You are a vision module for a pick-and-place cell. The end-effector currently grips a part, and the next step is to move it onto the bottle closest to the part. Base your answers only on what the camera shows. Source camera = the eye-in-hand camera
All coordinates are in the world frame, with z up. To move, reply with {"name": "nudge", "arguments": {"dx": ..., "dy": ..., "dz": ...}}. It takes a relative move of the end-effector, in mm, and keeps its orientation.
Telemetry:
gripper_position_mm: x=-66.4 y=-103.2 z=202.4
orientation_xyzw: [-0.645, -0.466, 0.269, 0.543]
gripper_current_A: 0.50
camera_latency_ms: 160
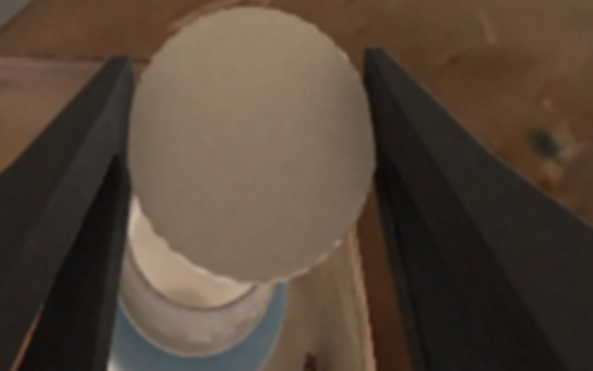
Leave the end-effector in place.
{"name": "nudge", "arguments": {"dx": 0.0, "dy": 0.0, "dz": 0.0}}
